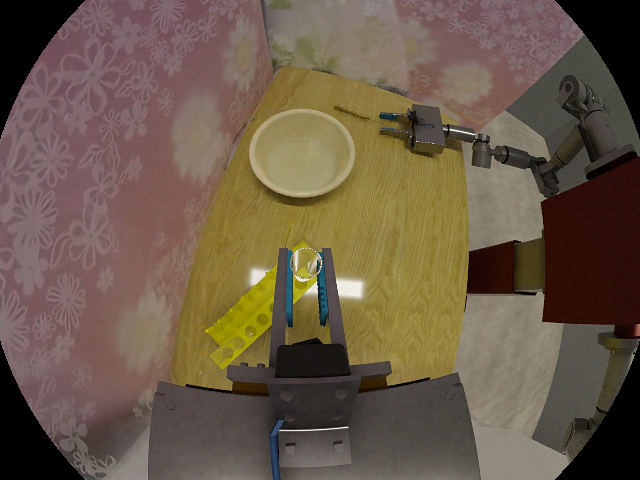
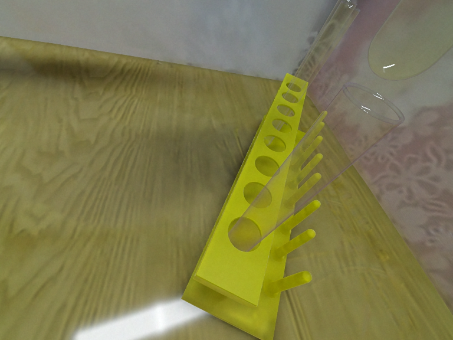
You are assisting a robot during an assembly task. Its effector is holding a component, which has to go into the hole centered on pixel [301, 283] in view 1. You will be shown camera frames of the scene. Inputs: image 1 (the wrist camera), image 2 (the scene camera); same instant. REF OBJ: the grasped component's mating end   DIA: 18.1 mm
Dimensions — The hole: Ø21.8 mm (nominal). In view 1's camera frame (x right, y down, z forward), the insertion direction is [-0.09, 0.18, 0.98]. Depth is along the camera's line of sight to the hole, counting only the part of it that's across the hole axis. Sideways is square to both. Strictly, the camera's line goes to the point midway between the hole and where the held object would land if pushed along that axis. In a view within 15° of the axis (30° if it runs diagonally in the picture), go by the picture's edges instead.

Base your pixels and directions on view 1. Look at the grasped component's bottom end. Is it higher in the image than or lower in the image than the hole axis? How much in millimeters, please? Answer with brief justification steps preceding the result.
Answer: Leading end at (302, 274), hole at (301, 283)
Gap along the axis ≈ 96.5 mm
Pushed straight in, it lands at (301, 276)
Its miss has a component of 6.4 px up in the image
Scale that way ≈ 0.57 px/mm
Offset = 6.4 / 0.57 = 11.2 mm
So: Higher, 11.2 mm
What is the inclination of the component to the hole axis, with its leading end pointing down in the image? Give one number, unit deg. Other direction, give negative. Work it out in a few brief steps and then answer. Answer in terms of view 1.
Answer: Leading end at (302, 274)
50 mm back along its center line: (302, 273)
If it were straight, that would be at (303, 273)
The difference has a component of 0.1 px up in the image
At about 0.89 px/mm, that's 0.1 / 0.89 = 0.1 mm
Its back end leans asin(0.1 / 50) = 0° that way
So: 0
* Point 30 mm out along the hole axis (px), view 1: (301, 283)
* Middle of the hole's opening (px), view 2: (257, 194)
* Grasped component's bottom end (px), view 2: (379, 76)
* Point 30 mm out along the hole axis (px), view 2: (275, 169)
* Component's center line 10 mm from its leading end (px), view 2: (408, 43)
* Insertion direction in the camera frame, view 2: [-0.24, 0.60, 0.77]
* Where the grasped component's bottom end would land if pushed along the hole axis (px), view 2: (264, 208)
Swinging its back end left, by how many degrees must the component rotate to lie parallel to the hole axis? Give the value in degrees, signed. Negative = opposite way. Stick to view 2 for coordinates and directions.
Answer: 0
